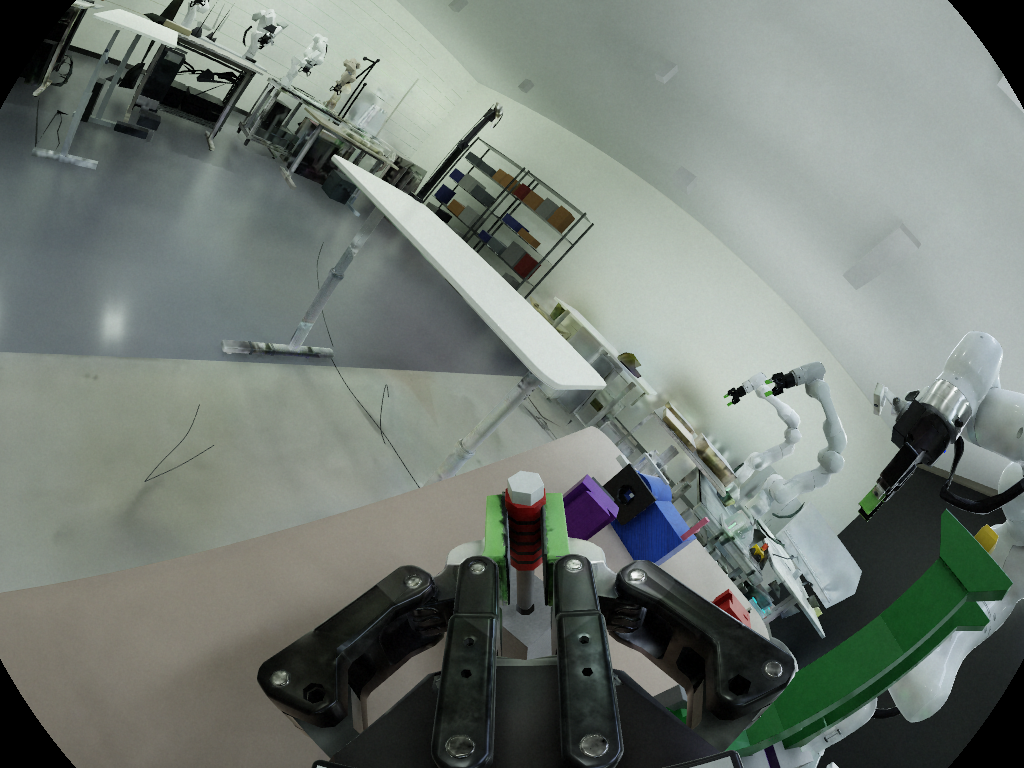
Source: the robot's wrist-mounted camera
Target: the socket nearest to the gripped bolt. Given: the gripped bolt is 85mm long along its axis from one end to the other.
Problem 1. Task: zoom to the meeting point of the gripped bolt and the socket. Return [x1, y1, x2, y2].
[490, 550, 590, 650]
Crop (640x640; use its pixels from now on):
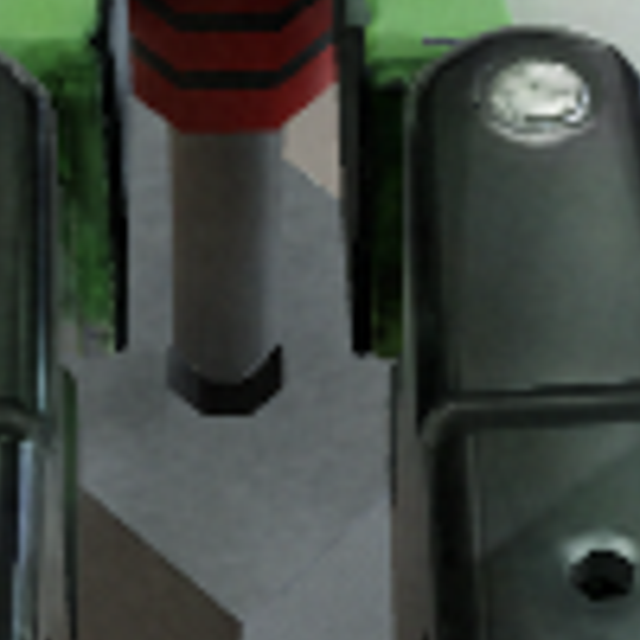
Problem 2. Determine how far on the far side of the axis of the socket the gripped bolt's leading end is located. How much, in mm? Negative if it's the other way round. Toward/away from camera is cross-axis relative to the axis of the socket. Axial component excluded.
-2.3
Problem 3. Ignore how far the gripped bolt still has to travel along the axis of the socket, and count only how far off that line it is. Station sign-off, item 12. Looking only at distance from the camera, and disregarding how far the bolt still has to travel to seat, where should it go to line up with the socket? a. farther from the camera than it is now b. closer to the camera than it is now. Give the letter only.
a
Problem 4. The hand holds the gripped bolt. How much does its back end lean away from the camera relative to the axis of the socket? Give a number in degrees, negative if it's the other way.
2
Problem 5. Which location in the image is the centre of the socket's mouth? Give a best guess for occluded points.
(226,367)
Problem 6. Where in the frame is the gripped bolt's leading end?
(225,359)
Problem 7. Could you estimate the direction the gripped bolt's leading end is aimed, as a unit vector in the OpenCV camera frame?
[0.02, 0.89, 0.45]
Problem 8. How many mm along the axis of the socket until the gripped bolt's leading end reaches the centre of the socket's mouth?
5.4 mm
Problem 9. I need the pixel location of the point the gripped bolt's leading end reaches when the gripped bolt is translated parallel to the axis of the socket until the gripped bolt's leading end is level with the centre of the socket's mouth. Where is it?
(223,391)
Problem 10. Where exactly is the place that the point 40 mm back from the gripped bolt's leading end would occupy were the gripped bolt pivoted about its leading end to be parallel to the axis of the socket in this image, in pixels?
(239,77)
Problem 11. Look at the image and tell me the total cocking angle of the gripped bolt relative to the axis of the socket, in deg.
3°
